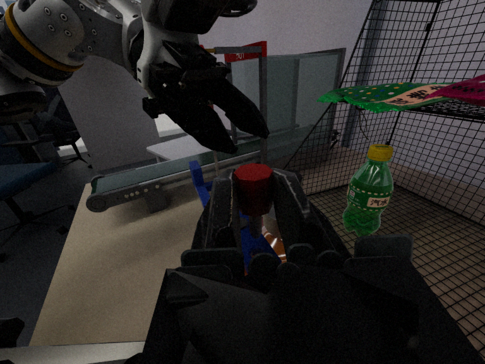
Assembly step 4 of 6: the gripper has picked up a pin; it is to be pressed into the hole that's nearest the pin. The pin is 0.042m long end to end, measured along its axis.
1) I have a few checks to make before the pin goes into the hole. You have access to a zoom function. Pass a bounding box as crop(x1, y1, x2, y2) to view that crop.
crop(220, 190, 320, 290)
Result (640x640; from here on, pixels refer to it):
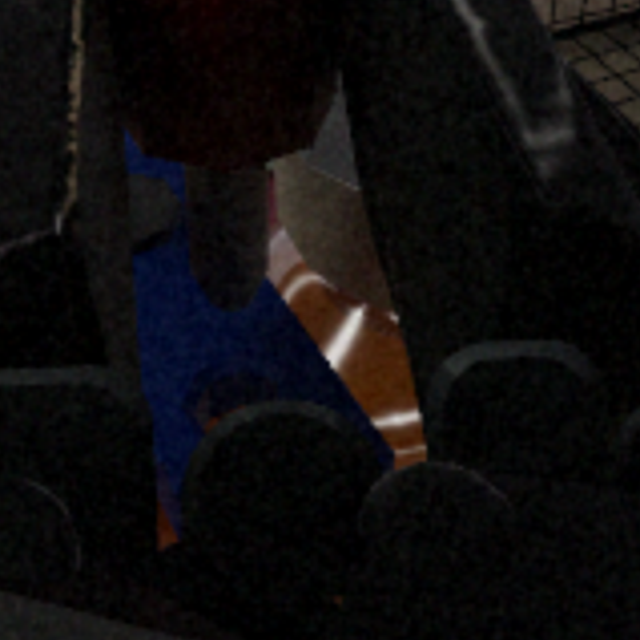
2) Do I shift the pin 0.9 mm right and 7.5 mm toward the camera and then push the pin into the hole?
Yes. It's already straight, so go ahead.
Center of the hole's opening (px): (244, 403)
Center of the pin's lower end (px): (230, 296)
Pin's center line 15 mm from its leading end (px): (225, 165)
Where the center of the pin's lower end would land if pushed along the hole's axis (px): (232, 337)
